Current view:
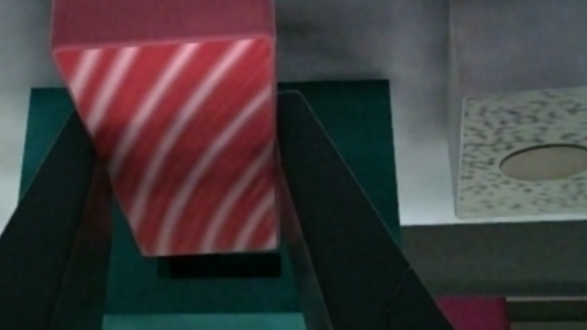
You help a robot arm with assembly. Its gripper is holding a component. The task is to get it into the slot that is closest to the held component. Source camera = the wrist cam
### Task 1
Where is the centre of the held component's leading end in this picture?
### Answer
[210, 227]
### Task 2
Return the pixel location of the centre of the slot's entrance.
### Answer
[219, 252]
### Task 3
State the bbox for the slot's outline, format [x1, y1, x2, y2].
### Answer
[156, 226, 281, 278]
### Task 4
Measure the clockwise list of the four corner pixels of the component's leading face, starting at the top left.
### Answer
[141, 205], [276, 197], [280, 250], [141, 258]
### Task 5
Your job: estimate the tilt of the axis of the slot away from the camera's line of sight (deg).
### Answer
17°
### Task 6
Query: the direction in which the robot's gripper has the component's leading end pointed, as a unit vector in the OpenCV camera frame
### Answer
[0.05, 0.47, 0.88]
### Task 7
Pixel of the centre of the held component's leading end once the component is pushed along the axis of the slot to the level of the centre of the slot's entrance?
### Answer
[221, 267]
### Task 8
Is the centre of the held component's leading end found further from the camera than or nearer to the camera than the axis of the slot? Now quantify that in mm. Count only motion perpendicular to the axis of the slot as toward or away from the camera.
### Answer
nearer, 3.2 mm
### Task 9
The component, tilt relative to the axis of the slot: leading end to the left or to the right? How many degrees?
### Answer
left, 1°
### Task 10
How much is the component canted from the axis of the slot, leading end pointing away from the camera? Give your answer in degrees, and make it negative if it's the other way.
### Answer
-1
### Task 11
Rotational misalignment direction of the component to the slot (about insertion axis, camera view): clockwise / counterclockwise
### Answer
counterclockwise
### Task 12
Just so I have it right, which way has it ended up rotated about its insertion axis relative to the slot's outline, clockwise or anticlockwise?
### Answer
Anticlockwise
